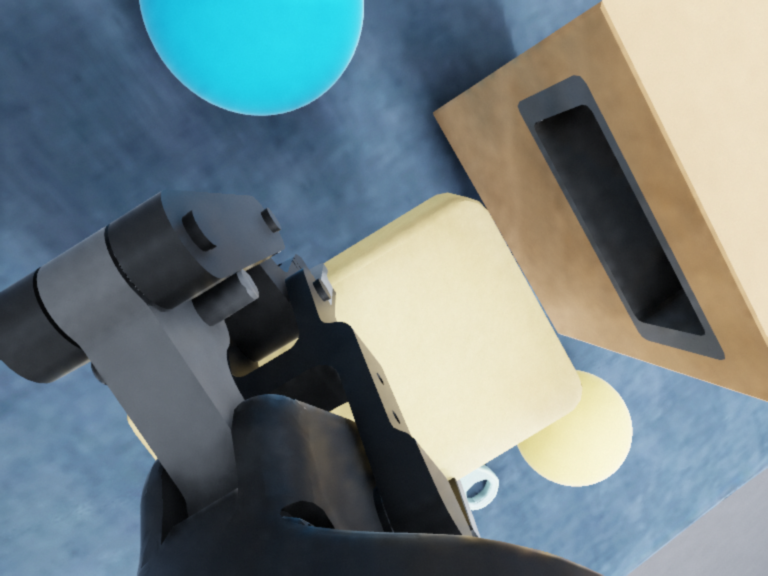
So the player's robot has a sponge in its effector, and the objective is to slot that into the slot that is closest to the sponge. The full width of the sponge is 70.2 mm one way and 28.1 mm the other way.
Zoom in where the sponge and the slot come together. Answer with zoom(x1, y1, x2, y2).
zoom(270, 0, 720, 450)
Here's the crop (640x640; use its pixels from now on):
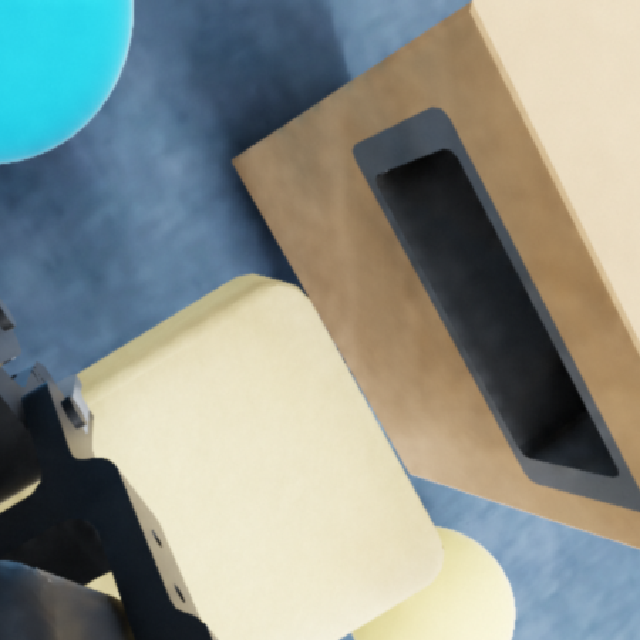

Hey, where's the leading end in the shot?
[358, 410]

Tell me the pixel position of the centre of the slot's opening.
[491, 320]

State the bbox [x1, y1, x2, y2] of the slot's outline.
[372, 145, 623, 480]

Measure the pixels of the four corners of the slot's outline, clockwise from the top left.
[372, 176], [451, 145], [623, 480], [523, 457]

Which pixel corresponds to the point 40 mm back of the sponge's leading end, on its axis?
[191, 511]

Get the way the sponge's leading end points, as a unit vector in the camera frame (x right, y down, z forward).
[0.85, -0.52, -0.02]

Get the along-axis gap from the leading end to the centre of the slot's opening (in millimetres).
33.8 mm

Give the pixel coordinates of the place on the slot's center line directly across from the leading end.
[362, 409]

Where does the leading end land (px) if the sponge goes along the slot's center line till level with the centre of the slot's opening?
[486, 322]

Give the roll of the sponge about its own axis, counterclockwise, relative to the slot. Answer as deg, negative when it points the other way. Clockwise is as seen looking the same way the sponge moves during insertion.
-2

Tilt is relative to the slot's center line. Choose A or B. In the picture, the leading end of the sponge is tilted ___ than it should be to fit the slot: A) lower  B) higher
A

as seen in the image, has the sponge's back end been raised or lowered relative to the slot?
it's been raised.

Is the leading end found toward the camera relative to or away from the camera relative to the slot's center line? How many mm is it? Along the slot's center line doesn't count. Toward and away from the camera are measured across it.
away, 2.4 mm

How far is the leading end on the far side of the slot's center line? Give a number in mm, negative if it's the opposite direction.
2.4

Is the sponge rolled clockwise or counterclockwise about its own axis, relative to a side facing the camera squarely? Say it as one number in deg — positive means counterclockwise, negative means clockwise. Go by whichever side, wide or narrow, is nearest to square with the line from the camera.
-20

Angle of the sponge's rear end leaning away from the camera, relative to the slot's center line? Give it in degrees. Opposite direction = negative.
8
